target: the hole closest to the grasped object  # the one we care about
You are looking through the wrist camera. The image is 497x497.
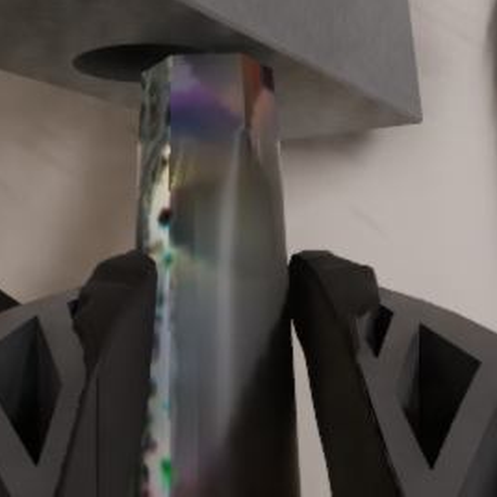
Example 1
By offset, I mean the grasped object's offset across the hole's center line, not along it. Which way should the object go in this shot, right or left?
It should go left.

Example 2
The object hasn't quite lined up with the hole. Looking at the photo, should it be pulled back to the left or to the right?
It should be pulled back to the left.

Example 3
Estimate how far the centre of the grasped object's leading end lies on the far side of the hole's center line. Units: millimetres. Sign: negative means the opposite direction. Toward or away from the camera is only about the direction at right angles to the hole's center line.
-3.1

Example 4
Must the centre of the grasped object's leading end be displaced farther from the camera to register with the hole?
yes

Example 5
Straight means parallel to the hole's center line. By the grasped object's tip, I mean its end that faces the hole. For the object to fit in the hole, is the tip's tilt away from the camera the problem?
Yes

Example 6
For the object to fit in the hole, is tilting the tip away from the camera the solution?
No

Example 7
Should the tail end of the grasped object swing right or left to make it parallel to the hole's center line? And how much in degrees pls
left, 1°

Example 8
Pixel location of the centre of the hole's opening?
(149, 64)

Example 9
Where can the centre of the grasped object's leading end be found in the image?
(207, 71)

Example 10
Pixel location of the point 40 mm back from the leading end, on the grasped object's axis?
(215, 403)

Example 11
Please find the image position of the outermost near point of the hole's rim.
(146, 43)

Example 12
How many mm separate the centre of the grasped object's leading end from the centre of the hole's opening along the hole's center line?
1.8 mm

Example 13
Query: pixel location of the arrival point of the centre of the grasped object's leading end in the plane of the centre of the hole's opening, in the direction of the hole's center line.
(207, 58)
